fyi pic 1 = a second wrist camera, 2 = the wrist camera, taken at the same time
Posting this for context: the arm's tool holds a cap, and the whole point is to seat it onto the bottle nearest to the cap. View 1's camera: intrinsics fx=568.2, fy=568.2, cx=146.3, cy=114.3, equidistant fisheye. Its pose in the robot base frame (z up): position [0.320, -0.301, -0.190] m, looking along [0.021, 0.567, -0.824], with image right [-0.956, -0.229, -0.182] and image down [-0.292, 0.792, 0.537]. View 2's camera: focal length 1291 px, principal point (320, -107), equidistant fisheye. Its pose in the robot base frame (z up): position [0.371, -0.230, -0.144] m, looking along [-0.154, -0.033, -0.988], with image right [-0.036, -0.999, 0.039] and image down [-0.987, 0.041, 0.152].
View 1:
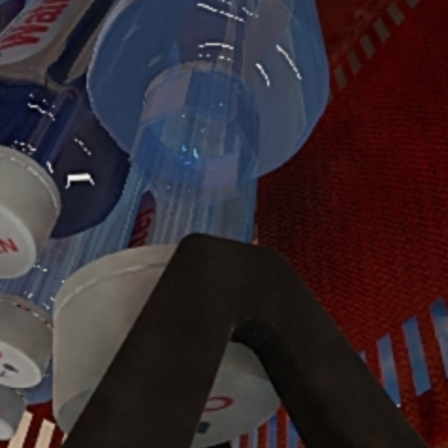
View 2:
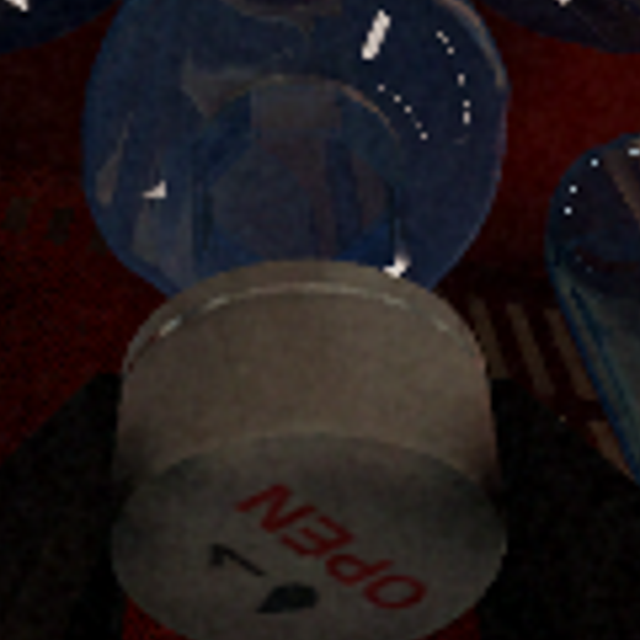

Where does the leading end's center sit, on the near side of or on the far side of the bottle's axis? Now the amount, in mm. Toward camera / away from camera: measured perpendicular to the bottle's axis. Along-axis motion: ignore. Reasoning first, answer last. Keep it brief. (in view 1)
View 1: leading end at (158, 306), bottle at (191, 160)
View 2: leading end at (303, 392), bottle at (300, 228)
Let g be the gap along the axis, d the offset away from view 1's camera, and s the offset to the right in view 1
s ≈ -0.4 mm
In view 1 it looks 23.4 mm out along the axis: 0.61 g + 0.79 d = 23.4
In view 2 it looks -0.6 mm across the axis (right is positive): -0.99 d + 0.11 s = -0.6
Solving: g = 37.6 mm, d = 0.6 mm
Answer: 0.6 mm to the far side
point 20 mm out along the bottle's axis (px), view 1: (177, 228)
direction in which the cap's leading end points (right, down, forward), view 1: [-0.07, -0.61, 0.79]
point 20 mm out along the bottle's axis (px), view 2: (305, 307)
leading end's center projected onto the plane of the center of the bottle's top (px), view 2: (294, 226)
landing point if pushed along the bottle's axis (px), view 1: (189, 162)
